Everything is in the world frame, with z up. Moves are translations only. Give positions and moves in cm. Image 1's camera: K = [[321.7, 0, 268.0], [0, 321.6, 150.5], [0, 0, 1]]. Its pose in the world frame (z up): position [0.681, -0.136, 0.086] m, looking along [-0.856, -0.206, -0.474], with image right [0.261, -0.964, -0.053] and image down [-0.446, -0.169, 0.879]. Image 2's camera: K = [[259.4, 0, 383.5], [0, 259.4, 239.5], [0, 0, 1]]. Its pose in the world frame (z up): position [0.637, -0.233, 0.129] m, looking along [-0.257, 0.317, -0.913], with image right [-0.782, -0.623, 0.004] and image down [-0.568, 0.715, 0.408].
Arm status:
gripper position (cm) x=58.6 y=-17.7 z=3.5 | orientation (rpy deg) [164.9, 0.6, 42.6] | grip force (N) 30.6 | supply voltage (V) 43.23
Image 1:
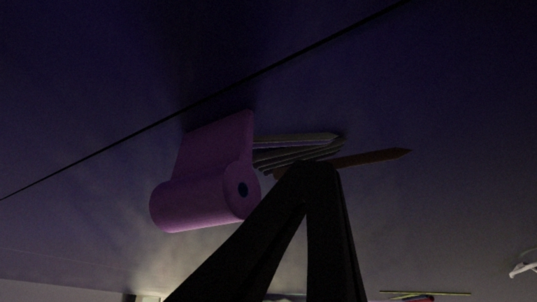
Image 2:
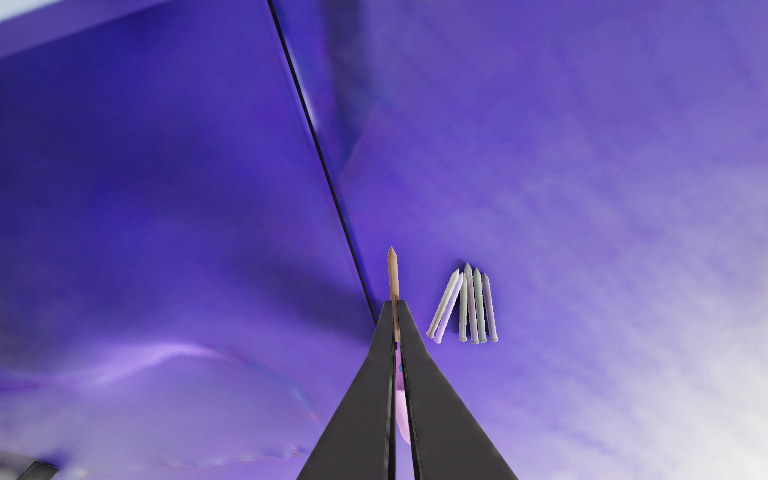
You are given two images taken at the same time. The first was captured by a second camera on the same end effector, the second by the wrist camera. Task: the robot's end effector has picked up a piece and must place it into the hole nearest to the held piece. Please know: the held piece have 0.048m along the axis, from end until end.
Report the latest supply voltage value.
43.23 V

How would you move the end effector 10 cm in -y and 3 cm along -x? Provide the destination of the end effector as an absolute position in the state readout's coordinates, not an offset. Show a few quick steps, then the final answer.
Now at x=58.6 y=-17.7 z=3.5
Move by x=-3.0 y=-10.0 z=0.0
x: 58.6 - 3.0 = 55.6
y: -17.7 - 10.0 = -27.7
z: 3.5 + 0.0 = 3.5
=> x=55.6 y=-27.7 z=3.5
